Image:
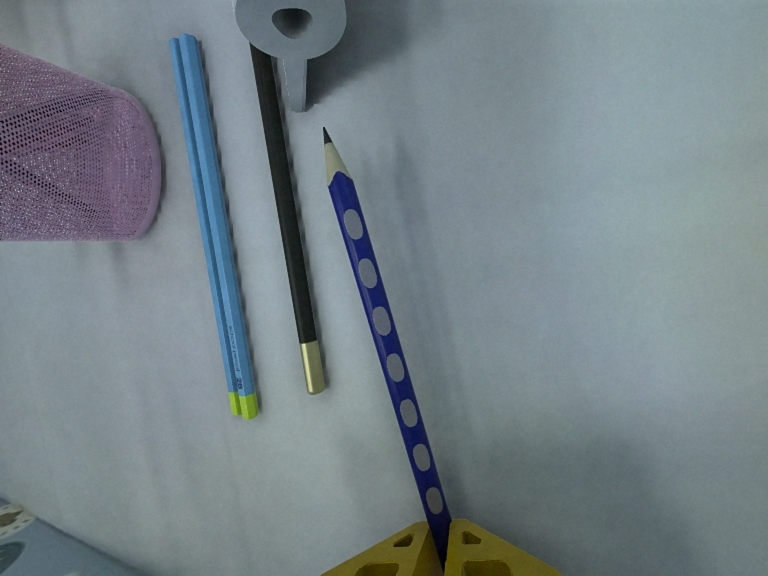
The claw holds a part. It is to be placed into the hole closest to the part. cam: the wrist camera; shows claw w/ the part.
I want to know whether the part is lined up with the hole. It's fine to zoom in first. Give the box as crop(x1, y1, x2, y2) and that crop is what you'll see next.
crop(130, 0, 480, 350)
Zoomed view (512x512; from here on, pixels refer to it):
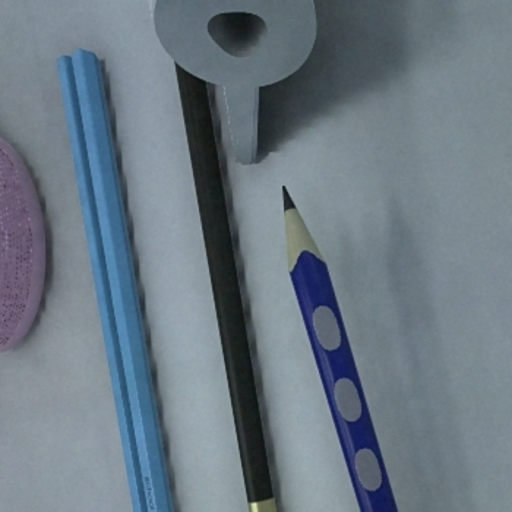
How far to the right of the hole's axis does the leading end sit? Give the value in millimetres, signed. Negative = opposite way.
3.7
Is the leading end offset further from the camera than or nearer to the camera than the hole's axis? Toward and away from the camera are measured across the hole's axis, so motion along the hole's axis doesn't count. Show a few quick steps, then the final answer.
Leading end at (283, 186), hole at (238, 34)
Gap along the axis ≈ 21.4 mm
Pushed straight in, it lands at (265, 67)
Its miss has a component of 34.5 px further from the camera
Scale that way ≈ 4.45 px/mm
Offset = 34.5 / 4.45 = 7.8 mm
=> Further
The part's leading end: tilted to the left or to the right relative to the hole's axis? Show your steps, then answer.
Leading end at (283, 186)
50 mm back along its center line: (358, 441)
If it were straight, that would be at (323, 448)
The difference has a component of 35.2 px to the right
At about 5.13 px/mm, that's 35.2 / 5.13 = 6.9 mm
Its back end leans asin(6.9 / 50) = 8° that way, so its leading end points to the left
=> Left
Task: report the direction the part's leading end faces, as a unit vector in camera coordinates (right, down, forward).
[-0.28, -0.96, -0.08]
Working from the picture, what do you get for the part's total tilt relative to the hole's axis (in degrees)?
8°
